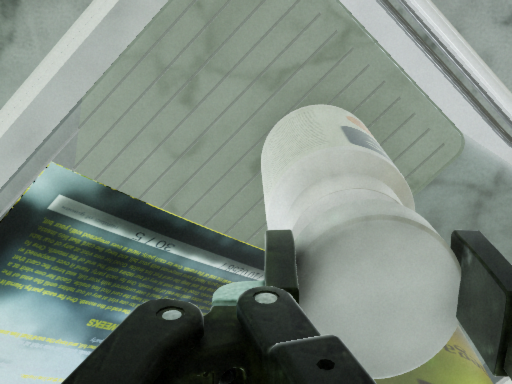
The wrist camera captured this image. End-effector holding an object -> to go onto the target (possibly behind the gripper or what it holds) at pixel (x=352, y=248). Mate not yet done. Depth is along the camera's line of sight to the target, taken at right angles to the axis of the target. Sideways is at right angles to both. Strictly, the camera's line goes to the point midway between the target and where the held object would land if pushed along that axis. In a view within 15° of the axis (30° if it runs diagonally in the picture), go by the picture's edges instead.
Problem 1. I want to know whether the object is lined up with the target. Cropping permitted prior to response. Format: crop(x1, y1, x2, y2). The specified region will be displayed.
crop(180, 84, 480, 384)
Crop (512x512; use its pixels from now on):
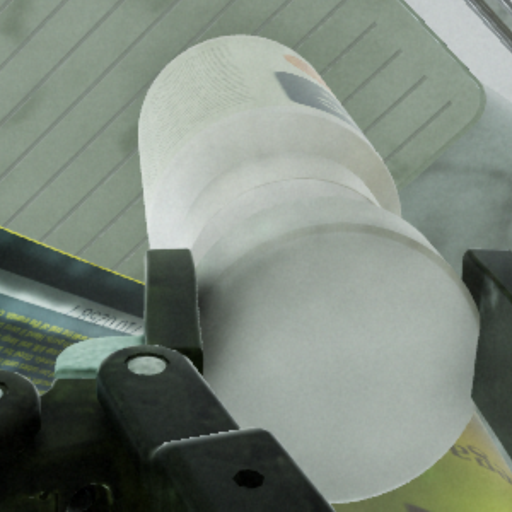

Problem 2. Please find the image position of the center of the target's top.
(294, 281)

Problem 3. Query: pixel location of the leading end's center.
(316, 330)

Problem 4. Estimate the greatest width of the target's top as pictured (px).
225 px

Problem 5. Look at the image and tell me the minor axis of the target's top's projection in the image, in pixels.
196 px

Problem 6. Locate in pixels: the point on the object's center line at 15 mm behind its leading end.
(333, 369)

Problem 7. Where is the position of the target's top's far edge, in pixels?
(330, 370)

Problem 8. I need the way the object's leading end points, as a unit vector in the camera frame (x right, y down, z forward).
[0.00, -0.26, 0.97]

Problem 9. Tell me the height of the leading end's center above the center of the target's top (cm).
1.9 cm

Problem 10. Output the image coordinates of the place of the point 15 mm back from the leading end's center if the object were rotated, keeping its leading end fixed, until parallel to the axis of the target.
(335, 378)

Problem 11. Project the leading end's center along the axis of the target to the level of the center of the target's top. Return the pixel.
(296, 281)

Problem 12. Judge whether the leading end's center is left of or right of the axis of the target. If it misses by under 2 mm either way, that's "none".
none

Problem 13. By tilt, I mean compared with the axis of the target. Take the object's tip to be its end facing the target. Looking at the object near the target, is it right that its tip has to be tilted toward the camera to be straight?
Yes

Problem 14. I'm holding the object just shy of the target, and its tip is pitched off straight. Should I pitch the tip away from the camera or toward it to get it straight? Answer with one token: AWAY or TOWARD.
TOWARD

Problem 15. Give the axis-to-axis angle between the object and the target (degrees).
6 degrees
